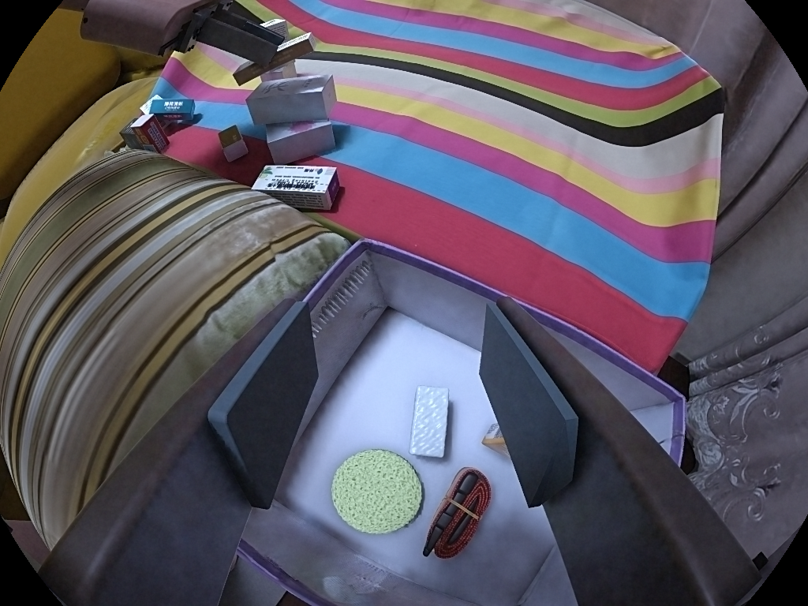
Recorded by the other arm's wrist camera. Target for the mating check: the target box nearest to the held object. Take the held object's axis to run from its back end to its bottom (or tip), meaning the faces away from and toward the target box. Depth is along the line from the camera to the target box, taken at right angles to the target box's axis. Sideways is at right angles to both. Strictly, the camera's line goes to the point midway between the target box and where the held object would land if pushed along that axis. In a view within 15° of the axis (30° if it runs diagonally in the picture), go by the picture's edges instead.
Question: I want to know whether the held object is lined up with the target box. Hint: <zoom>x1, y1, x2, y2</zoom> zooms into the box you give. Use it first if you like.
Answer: <zoom>170, 0, 370, 200</zoom>
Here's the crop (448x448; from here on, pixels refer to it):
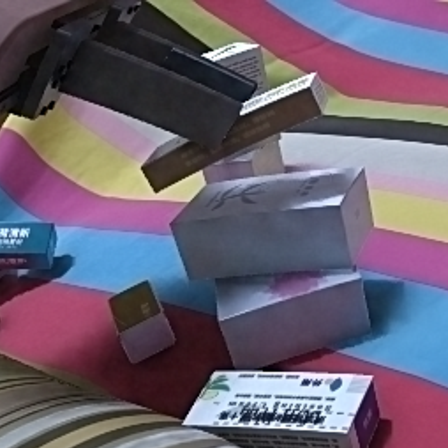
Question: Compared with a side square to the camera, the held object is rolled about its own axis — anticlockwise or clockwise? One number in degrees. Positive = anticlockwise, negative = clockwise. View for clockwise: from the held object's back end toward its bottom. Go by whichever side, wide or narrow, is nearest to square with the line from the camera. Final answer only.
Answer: -16
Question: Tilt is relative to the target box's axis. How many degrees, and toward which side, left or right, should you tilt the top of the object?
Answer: 12 degrees, right
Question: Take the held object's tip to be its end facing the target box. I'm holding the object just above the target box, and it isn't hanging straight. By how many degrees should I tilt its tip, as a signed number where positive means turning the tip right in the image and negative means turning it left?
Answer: -12°
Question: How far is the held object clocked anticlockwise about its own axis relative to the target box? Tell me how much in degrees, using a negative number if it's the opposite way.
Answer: 14
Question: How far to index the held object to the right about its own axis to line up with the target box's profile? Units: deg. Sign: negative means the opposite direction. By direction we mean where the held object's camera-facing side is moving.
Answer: -14
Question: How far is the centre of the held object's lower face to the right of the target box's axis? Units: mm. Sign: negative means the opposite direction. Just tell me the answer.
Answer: -5.3
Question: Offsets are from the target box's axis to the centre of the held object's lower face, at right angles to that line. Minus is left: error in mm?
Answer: -5.3 mm
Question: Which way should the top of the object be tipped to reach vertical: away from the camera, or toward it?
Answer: toward
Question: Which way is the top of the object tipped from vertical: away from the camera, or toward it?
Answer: away
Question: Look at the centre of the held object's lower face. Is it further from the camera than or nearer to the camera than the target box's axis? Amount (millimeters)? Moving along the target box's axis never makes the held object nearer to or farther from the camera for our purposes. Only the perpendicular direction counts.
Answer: Hard to tell from this view: probably between 11.0 mm nearer and 0.0 mm. I'd look again from closer, or from another side.
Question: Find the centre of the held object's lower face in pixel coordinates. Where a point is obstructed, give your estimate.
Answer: x=241, y=143
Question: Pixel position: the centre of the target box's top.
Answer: x=265, y=192
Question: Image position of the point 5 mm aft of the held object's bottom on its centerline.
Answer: x=236, y=134
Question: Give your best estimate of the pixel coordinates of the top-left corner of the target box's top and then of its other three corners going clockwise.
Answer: x=204, y=184, x=365, y=166, x=339, y=204, x=167, y=224
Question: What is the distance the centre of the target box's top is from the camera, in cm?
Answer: 34.9 cm
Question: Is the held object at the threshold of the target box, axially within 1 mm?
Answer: no
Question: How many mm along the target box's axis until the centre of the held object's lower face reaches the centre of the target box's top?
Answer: 28.5 mm
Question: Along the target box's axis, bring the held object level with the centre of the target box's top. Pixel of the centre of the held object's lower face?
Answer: x=254, y=197
